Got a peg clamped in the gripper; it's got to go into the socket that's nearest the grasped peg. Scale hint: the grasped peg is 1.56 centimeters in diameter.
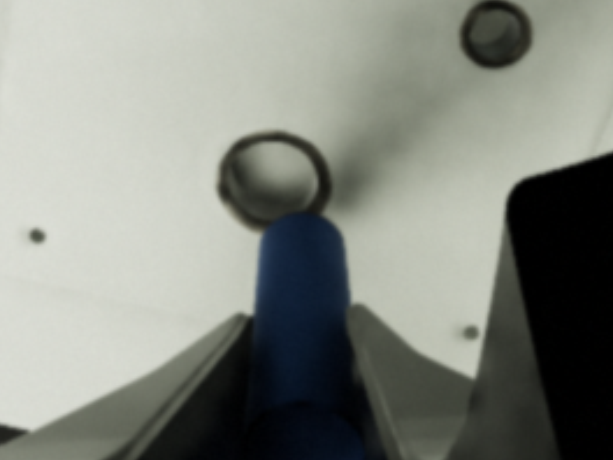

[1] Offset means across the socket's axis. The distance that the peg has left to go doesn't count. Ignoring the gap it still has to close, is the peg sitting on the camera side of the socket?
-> No
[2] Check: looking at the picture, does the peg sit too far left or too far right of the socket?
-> Too far right
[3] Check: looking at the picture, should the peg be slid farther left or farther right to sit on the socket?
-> Farther left
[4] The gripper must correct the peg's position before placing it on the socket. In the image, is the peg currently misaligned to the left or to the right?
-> To the right
